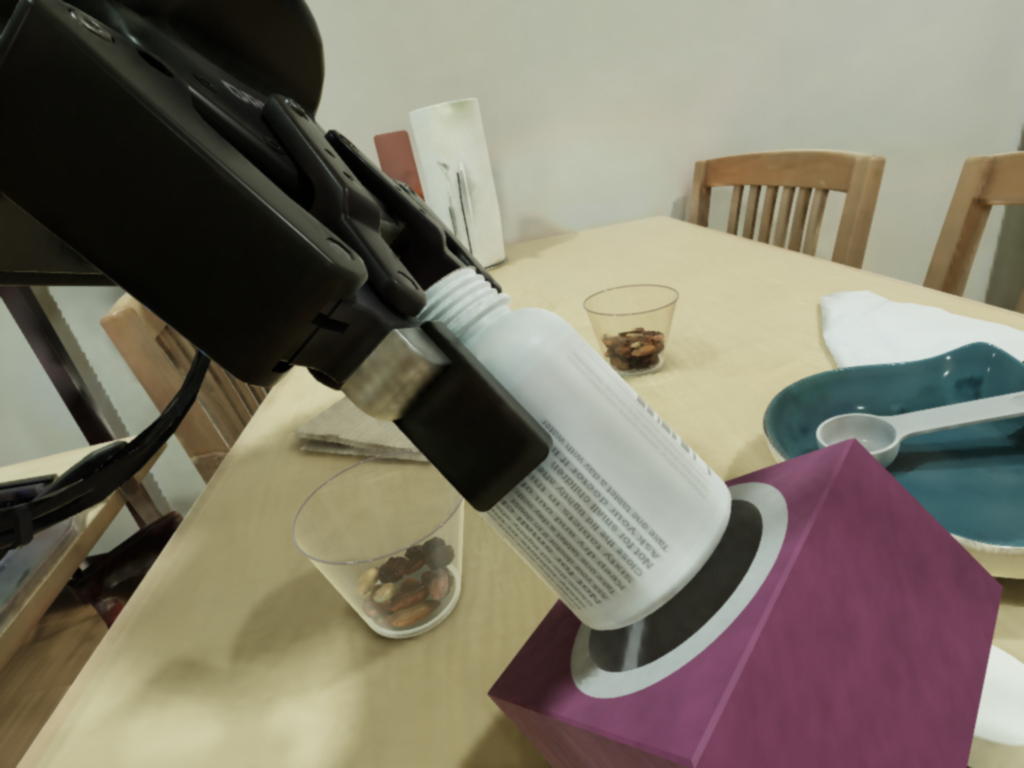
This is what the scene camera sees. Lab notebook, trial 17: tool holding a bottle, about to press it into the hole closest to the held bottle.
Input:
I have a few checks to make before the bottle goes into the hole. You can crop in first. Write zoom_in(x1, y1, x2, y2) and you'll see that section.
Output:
zoom_in(360, 178, 950, 768)
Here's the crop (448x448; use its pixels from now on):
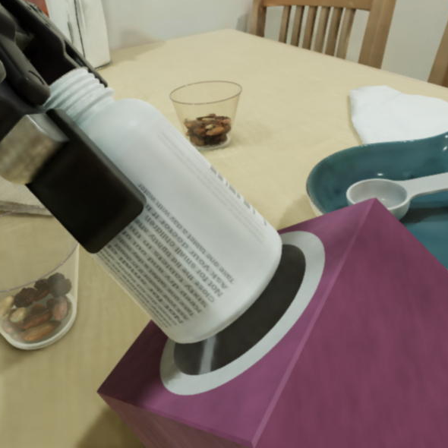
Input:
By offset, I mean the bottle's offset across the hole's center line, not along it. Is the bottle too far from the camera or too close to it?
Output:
Too far from the camera, by 8.0 mm.
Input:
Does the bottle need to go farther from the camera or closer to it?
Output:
Closer to the camera, by 8.0 mm.
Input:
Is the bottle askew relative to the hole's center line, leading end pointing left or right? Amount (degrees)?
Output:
Right, 1°
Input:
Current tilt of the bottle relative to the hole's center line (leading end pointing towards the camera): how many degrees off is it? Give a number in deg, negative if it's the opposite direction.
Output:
-1
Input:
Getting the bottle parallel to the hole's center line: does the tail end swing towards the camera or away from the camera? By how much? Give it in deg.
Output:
Away, 1°
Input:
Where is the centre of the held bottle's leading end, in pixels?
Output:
(226, 287)
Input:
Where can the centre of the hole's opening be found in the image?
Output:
(235, 303)
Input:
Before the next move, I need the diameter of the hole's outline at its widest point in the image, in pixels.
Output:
171 px
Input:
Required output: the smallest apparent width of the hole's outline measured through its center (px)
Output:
72 px
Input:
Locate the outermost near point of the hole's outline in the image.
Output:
(264, 336)
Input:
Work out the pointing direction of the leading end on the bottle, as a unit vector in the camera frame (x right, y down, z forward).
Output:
[0.70, 0.72, -0.04]
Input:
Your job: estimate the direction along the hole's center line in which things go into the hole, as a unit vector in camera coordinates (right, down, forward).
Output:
[0.69, 0.72, -0.06]
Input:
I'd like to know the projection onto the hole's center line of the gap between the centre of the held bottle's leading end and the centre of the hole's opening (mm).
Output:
2.8 mm
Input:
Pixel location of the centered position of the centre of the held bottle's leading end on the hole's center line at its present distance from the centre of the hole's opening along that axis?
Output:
(228, 297)
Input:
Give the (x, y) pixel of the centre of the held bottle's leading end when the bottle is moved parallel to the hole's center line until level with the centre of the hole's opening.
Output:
(231, 293)
